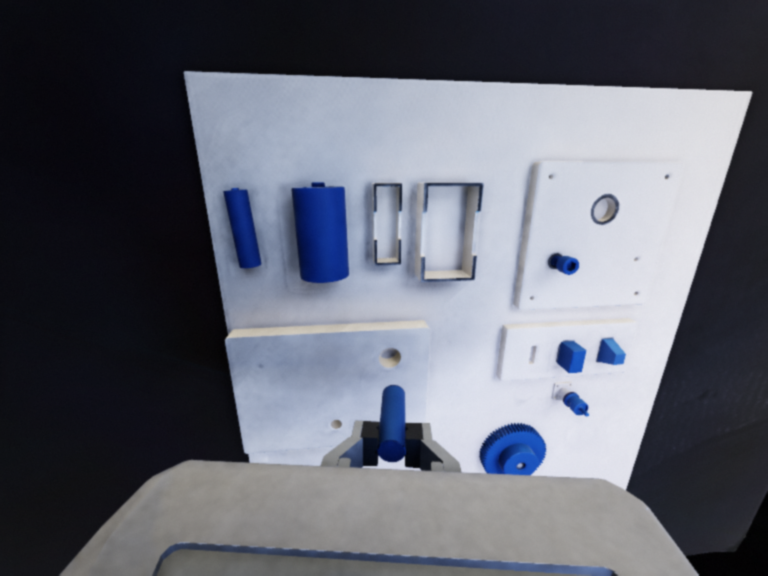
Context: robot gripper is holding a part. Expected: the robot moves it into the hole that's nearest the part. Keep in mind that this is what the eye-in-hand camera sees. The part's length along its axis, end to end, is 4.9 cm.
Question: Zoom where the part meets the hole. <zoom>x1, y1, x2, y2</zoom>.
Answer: <zoom>300, 310, 460, 470</zoom>
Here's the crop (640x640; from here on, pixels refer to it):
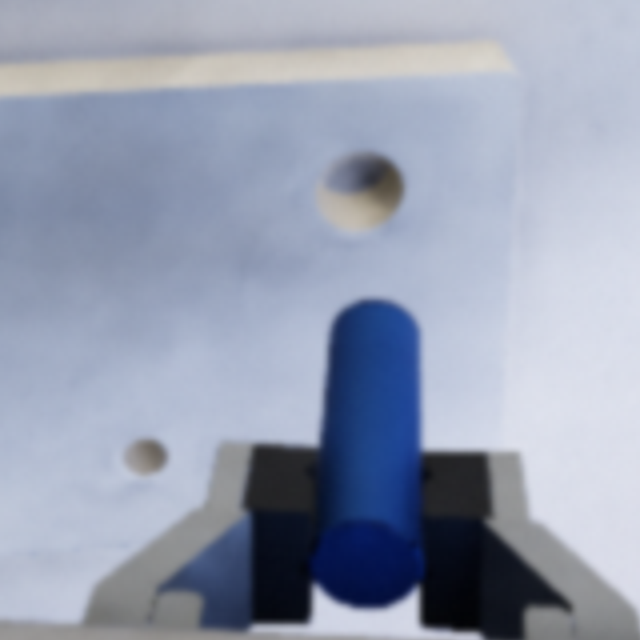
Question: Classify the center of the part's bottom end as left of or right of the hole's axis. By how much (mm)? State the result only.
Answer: Left, 3.5 mm
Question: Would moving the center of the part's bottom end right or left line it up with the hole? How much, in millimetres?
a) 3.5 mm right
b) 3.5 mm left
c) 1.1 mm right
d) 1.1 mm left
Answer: a
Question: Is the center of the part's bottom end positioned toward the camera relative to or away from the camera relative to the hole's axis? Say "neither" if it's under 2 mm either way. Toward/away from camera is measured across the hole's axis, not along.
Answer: Away
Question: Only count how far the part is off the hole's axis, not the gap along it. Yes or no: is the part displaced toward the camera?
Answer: No
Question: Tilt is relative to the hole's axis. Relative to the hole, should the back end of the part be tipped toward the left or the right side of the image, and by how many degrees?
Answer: Toward the right side, 10 degrees
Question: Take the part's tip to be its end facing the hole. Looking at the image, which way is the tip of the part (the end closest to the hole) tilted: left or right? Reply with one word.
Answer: right
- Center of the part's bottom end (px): (375, 336)
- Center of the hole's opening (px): (359, 192)
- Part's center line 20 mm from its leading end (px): (372, 417)
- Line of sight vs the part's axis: 37°
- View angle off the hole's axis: 32°
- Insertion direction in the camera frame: [-0.12, -0.32, 0.94]
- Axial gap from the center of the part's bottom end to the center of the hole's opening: 33.2 mm
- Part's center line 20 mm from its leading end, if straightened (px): (393, 415)
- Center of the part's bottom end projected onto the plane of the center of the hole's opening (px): (350, 229)
